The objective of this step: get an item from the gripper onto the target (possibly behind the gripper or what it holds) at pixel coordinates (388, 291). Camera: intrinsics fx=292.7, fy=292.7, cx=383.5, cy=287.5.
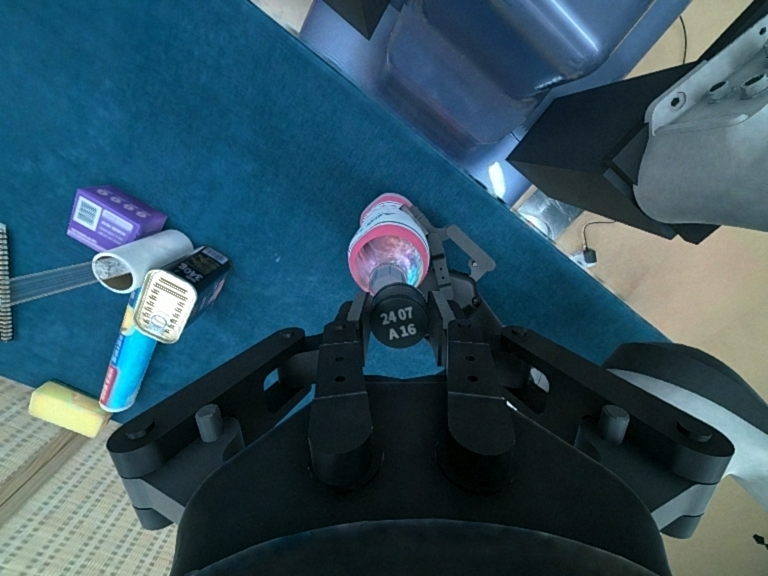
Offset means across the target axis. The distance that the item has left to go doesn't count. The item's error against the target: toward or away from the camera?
Toward
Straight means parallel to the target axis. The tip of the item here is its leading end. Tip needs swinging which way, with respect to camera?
Toward the camera.
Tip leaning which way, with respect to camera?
Away from the camera.
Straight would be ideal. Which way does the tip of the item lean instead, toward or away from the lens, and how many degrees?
Away from the lens, 6.6°
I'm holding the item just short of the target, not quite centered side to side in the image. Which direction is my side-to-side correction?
Leftward.
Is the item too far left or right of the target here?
right
